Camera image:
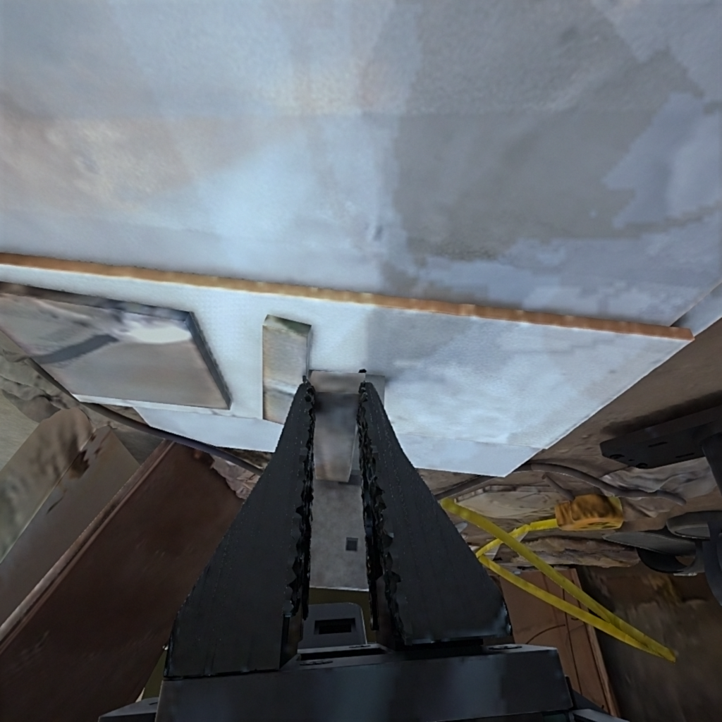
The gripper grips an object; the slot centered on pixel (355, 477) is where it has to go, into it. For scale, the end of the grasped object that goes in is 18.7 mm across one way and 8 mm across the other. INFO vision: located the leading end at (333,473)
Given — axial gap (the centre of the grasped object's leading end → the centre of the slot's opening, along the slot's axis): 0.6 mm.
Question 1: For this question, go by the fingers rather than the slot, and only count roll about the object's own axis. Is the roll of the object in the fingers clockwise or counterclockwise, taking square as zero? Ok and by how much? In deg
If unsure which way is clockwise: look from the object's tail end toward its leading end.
clockwise, 9°
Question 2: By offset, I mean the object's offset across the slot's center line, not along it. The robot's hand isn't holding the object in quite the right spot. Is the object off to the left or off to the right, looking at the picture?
It's off to the left.
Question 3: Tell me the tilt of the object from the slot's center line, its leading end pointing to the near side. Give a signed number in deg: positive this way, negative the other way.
-1
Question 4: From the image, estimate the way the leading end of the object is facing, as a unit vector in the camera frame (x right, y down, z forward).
[-0.06, 0.53, 0.85]
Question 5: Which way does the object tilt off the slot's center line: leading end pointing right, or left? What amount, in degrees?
right, 1°
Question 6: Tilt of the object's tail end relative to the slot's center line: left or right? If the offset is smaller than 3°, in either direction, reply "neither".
neither
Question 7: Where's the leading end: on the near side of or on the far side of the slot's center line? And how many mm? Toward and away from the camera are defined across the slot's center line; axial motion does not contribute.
far side, 0.2 mm
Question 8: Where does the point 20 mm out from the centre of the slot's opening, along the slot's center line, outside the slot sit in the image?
(358,466)
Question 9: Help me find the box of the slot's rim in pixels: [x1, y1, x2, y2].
[338, 468, 373, 486]
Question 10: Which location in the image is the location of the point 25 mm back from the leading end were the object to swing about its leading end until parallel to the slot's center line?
(334,459)
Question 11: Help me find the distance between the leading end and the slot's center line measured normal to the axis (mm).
12.5 mm
